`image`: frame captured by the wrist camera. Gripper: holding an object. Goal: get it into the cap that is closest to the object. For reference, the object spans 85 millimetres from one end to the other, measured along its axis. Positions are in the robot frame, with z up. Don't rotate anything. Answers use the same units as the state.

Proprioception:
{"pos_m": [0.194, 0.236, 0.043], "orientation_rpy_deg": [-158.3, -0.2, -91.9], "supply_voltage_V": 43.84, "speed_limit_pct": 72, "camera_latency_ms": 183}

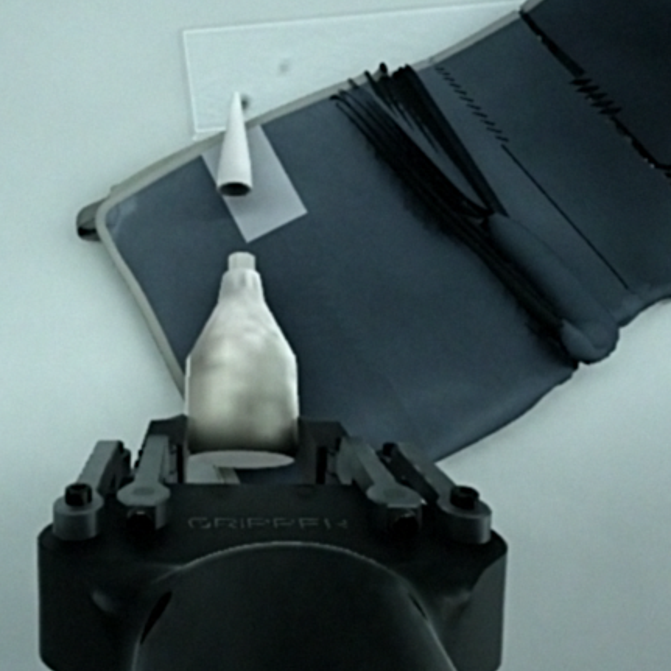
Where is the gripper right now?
[0.194, 0.236, 0.043]
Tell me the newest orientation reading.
[-158.3, -0.2, -91.9]
